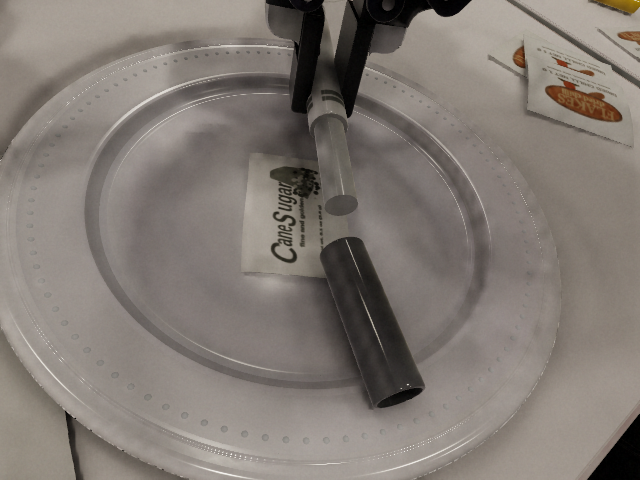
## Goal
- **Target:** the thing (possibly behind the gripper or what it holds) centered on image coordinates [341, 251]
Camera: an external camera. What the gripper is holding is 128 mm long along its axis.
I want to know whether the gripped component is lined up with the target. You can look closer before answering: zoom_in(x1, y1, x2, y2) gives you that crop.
zoom_in(280, 90, 460, 270)
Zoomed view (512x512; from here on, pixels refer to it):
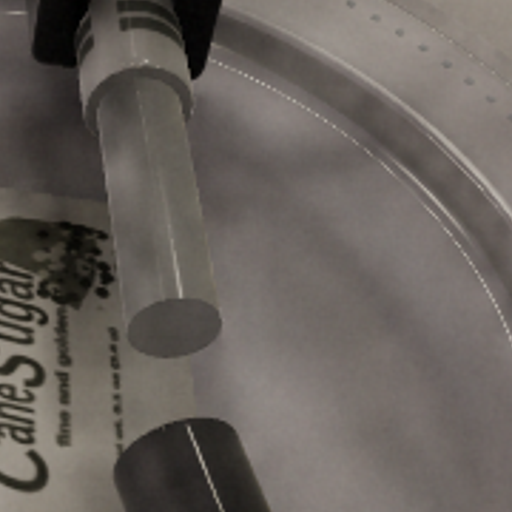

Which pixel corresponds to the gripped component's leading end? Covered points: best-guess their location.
(174, 329)

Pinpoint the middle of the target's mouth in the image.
(175, 459)

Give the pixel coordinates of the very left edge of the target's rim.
(116, 483)

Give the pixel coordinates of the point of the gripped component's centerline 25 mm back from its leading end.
(149, 171)

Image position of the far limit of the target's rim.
(189, 489)

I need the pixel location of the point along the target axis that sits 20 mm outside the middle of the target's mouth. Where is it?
(122, 325)

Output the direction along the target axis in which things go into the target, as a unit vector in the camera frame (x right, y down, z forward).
[0.28, 0.77, -0.57]

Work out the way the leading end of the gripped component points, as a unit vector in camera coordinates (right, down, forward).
[0.10, 0.83, -0.55]

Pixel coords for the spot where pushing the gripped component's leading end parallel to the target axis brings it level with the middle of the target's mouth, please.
(214, 422)

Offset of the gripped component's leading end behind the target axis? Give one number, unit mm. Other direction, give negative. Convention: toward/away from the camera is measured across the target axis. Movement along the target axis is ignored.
-3.9

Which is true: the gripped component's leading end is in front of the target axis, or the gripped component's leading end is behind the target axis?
in front

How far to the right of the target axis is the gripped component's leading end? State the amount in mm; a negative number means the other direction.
5.3

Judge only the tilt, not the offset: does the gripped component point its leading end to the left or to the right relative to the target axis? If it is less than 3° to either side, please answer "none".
left

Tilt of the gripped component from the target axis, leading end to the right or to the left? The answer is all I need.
left

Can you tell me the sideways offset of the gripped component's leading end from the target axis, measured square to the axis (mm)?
6.6
